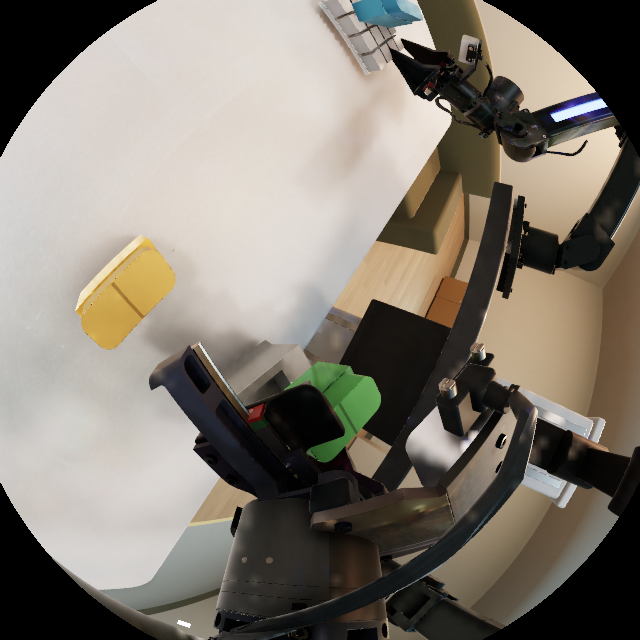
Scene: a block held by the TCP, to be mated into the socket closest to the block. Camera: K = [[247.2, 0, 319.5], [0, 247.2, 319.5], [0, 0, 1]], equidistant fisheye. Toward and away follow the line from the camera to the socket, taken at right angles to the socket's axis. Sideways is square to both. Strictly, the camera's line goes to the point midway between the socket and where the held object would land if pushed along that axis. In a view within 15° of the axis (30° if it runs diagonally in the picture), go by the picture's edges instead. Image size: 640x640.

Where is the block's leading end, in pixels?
(299, 399)

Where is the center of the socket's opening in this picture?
(264, 406)

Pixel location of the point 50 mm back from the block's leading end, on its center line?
(341, 416)

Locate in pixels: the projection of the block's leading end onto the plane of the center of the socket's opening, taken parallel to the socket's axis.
(282, 394)

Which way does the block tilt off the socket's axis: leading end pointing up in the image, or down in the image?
Up

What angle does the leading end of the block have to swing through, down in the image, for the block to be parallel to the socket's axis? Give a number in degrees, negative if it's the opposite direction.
4

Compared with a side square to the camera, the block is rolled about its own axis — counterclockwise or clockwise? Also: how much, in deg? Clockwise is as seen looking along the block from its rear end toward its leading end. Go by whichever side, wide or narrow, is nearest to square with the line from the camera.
Clockwise, 29°

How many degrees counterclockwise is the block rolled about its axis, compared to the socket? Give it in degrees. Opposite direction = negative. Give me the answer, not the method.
0

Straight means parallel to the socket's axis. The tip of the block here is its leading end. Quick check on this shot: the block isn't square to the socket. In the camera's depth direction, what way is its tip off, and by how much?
Away from the camera, 3°

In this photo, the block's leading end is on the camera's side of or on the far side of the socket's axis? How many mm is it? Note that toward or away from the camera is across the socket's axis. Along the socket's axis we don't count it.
Far side, 12 mm

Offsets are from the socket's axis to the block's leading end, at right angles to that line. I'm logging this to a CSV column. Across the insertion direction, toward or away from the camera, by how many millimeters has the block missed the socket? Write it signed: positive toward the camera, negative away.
-12

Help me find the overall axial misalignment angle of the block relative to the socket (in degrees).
4°
